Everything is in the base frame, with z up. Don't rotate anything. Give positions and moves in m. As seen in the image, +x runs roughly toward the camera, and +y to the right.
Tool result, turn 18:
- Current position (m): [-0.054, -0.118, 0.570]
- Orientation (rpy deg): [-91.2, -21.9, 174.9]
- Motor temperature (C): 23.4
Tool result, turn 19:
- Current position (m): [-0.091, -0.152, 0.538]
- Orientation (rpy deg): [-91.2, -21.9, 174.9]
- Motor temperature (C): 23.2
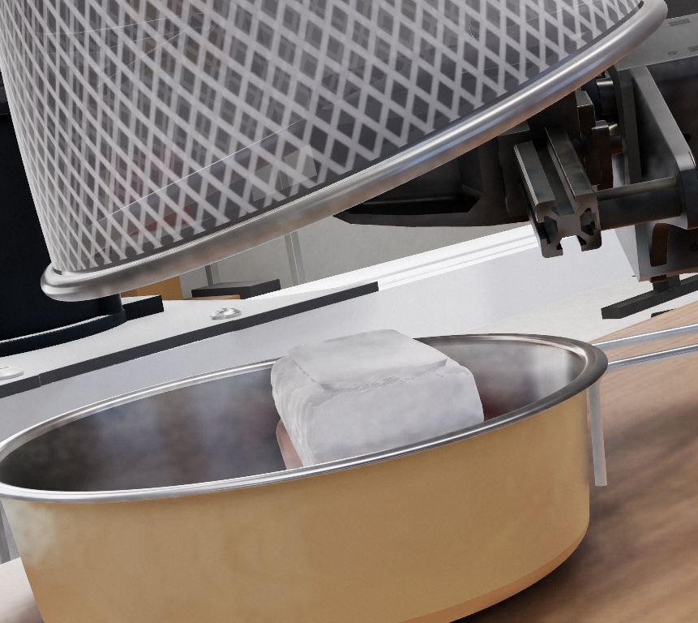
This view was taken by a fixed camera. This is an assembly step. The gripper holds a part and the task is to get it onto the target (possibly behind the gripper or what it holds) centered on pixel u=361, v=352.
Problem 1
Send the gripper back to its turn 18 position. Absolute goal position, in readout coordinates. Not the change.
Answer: [-0.054, -0.118, 0.570]
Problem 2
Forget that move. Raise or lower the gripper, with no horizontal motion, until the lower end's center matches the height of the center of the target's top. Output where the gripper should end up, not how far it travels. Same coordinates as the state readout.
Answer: [-0.091, -0.152, 0.506]
